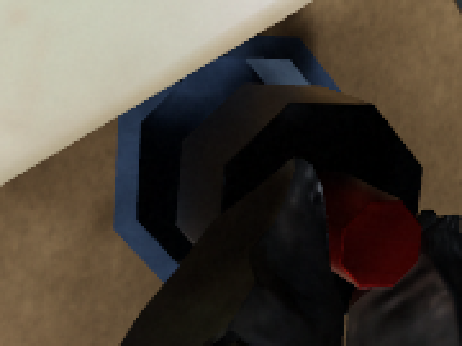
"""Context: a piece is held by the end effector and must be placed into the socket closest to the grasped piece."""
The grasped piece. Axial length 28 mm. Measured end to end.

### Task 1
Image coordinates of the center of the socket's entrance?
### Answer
(242, 170)

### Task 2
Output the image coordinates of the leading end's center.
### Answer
(273, 183)

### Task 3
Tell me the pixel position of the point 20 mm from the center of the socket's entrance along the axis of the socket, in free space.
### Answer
(324, 193)

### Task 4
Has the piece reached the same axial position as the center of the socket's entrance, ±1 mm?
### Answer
no

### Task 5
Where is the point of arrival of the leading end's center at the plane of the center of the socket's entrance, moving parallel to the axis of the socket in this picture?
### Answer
(245, 175)

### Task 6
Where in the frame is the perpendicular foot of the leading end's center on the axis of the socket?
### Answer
(270, 178)

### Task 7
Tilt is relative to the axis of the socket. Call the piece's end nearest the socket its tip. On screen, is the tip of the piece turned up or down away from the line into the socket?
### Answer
up

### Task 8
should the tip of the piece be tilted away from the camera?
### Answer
no

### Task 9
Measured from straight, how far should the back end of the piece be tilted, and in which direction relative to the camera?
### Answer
4°, away from the camera

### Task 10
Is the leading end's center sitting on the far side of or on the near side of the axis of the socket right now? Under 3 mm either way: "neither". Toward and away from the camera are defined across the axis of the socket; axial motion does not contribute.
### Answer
neither
